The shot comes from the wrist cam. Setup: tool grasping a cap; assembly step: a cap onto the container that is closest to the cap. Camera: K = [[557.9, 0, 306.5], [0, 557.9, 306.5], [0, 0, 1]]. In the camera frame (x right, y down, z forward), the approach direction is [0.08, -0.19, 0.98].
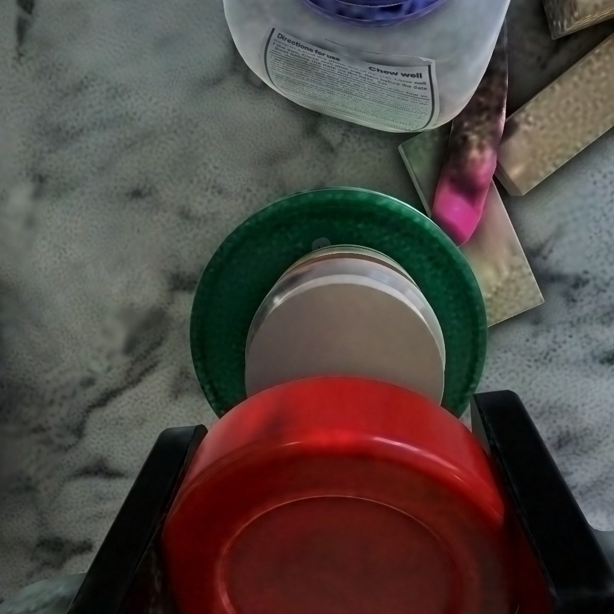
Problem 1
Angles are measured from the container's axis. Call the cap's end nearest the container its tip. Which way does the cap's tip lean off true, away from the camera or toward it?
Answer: Toward
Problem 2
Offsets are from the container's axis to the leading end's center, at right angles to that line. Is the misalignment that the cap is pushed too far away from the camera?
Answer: Yes
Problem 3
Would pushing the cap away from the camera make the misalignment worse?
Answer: Yes
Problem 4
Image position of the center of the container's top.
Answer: [343, 381]
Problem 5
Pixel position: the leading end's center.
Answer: [339, 509]
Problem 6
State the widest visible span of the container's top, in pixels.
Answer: 202
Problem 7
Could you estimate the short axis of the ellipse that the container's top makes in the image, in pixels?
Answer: 190
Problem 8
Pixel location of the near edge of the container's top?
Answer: [346, 281]
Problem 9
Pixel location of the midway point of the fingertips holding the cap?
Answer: [340, 450]
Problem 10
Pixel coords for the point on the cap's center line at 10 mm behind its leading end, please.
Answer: [338, 567]
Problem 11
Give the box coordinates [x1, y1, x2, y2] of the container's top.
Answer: [243, 282, 444, 472]
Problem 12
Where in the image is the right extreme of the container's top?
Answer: [445, 385]
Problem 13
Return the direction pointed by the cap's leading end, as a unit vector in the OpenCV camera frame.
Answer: [0.07, -0.40, 0.91]
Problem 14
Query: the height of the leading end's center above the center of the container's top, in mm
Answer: 34
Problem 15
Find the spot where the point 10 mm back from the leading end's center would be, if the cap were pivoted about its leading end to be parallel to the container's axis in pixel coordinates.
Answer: [338, 553]
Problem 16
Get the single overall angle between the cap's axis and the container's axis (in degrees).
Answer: 12
